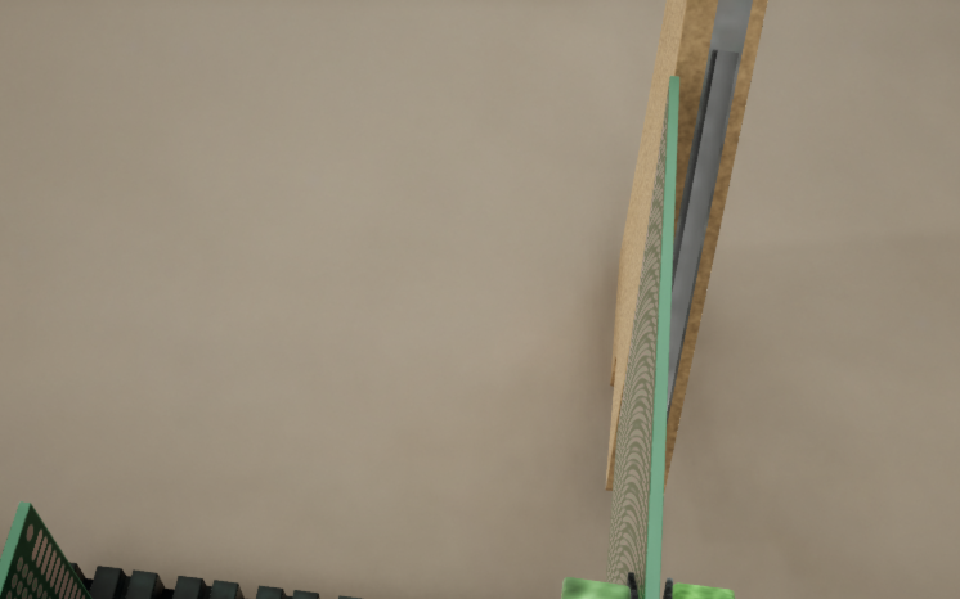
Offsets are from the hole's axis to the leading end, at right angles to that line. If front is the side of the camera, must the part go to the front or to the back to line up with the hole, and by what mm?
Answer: To the front, 2 mm.

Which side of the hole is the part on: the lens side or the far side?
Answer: the far side

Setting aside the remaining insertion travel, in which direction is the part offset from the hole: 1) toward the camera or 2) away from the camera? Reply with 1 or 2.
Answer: 2

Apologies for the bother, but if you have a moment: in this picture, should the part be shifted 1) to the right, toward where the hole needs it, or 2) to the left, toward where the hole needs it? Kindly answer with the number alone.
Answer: 1

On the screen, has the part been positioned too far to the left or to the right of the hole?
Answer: It has been positioned too far to the left.
